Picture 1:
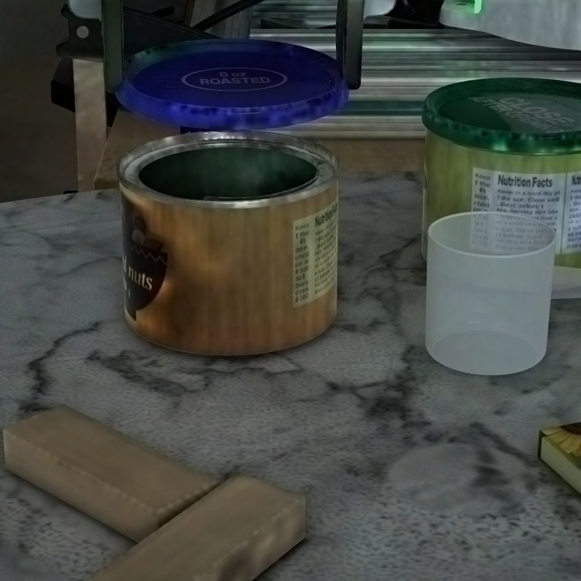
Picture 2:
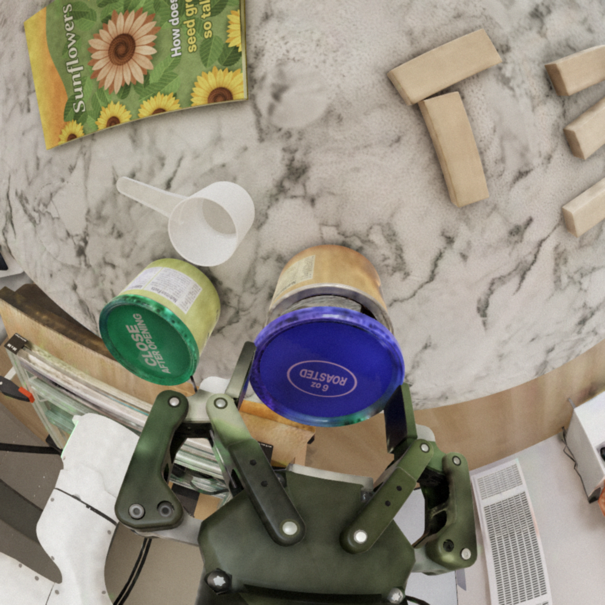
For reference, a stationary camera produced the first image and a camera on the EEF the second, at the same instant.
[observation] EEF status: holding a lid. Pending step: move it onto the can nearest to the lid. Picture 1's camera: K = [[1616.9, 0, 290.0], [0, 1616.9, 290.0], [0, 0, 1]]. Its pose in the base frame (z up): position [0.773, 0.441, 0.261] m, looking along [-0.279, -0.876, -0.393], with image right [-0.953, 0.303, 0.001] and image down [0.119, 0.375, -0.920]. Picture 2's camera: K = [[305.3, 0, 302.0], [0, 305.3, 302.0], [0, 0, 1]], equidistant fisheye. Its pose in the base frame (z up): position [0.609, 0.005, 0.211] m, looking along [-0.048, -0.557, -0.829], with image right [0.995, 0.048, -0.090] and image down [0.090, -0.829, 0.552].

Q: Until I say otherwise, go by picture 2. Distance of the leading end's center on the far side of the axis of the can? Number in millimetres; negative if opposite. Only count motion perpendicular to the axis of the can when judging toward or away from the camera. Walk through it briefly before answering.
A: Picture 2: leading end at [325, 372], can at [327, 343]
Picture 1: leading end at [232, 91], can at [228, 163]
Let g be the gap along the axis, d the offset away from picture 2's camera, and s the offset to the right in picture 2
s ≈ -0.3 mm
In picture 2 it looks 16.2 mm out along the axis: 0.66 g + 0.75 d = 16.2
In picture 1 it looks 26.8 mm out along the axis: 0.95 g + 0.3 d - 0.11 s = 26.8
Solving: g = 29.6 mm, d = -4.4 mm
Final answer: -4.4

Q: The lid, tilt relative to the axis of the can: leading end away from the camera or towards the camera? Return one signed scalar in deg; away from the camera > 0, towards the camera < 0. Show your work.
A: If it were straight, the lid would be seen about 47° from end-on
It's seen about 44° from end-on
Its back end leans 47 - 44 = 3° towards the camera, so its leading end points away from the camera
Final answer: 3

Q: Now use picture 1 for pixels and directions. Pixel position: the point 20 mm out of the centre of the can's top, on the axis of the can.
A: [228, 112]

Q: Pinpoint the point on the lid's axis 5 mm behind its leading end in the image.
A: [232, 78]

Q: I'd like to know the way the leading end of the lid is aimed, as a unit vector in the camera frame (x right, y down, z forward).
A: [-0.02, 0.90, 0.43]

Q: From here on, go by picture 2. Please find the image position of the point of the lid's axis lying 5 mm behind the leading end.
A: [325, 378]

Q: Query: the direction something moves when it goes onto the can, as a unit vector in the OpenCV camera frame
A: [0.09, -0.55, 0.83]

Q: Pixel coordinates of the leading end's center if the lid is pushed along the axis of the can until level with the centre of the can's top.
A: [327, 337]

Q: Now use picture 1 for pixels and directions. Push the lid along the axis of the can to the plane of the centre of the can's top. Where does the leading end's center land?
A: [233, 166]
